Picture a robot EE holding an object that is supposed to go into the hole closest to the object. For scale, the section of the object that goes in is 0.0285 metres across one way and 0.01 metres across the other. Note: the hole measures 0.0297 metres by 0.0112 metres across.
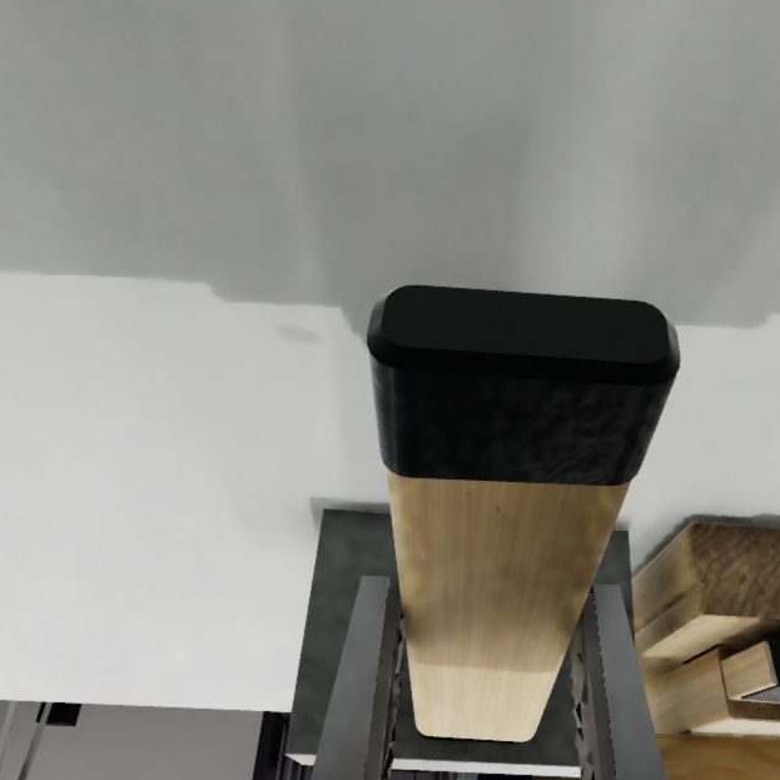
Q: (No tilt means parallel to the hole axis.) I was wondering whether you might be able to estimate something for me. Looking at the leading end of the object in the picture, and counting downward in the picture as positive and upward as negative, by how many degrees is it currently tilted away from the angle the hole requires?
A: +8.0°

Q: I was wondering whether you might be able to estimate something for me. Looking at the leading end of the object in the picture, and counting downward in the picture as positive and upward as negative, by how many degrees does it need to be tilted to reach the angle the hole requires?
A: -8.0°

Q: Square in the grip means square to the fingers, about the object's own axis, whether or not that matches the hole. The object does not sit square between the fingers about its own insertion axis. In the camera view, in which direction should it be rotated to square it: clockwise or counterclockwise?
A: Counterclockwise

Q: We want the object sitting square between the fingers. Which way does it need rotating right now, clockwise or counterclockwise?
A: It needs rotating counterclockwise, by 2.0°.

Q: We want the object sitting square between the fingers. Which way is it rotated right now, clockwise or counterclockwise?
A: Right now it's rotated clockwise, by 2.0°.

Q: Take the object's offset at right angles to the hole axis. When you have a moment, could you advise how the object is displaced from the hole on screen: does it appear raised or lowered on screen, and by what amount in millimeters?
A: Lowered, 1.4 mm

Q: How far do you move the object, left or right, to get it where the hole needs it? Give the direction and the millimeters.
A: 0.9 mm right

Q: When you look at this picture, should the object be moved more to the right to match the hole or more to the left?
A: right

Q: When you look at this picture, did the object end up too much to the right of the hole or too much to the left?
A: left

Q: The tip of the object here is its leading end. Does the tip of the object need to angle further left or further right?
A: Further left

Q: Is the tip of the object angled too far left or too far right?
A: Too far right

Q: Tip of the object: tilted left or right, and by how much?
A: Right by 3.5°
